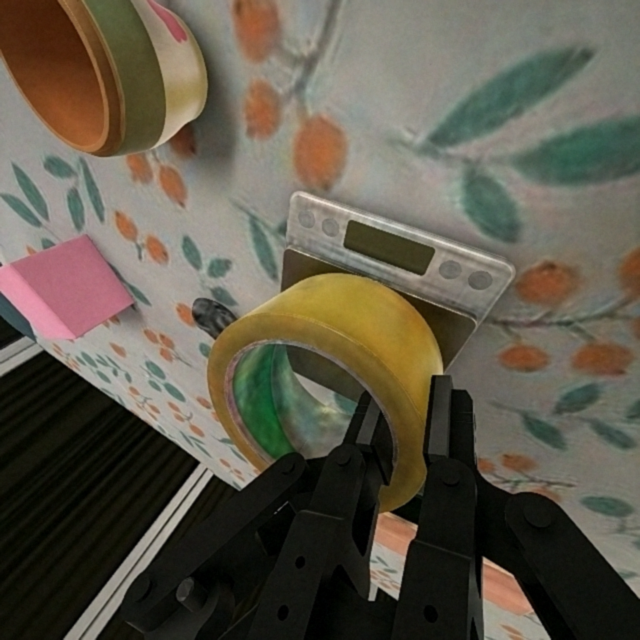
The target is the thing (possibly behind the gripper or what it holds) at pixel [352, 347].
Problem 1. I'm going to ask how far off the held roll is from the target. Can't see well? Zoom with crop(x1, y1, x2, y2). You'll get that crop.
crop(210, 150, 590, 530)
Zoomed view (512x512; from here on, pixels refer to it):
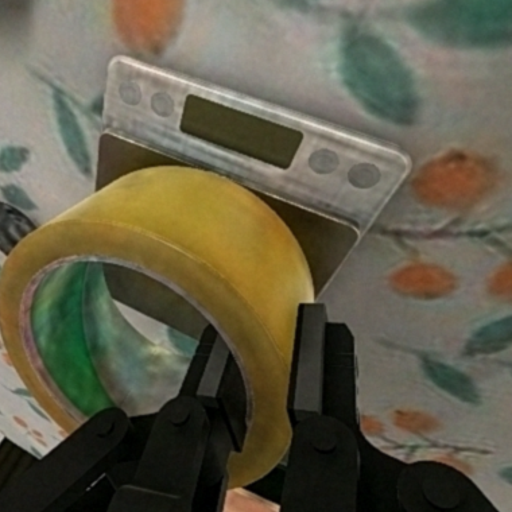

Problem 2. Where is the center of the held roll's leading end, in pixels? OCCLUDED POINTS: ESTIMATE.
(182, 284)

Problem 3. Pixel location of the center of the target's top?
(191, 266)

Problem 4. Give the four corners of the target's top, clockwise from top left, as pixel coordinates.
(97, 126), (368, 230), (263, 373), (86, 287)

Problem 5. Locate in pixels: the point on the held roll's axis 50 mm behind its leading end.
(125, 366)

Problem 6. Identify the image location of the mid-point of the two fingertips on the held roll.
(278, 341)

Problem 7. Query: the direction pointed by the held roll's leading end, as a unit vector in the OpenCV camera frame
[0.42, -0.40, 0.81]

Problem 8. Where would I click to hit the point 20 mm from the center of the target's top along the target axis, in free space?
(174, 298)

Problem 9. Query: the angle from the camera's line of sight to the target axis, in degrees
47°

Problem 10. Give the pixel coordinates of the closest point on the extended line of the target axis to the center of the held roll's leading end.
(182, 283)

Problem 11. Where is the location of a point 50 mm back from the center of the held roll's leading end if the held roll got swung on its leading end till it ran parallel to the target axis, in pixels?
(127, 386)

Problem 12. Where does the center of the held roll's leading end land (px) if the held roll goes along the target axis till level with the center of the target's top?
(191, 267)

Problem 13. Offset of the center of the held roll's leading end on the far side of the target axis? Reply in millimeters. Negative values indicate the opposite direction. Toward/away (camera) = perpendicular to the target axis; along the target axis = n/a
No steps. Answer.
0.5

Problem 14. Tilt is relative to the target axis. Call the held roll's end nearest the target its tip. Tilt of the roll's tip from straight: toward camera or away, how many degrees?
Away, 11°

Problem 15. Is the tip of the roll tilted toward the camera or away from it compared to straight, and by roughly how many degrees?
Away from the camera, 11°
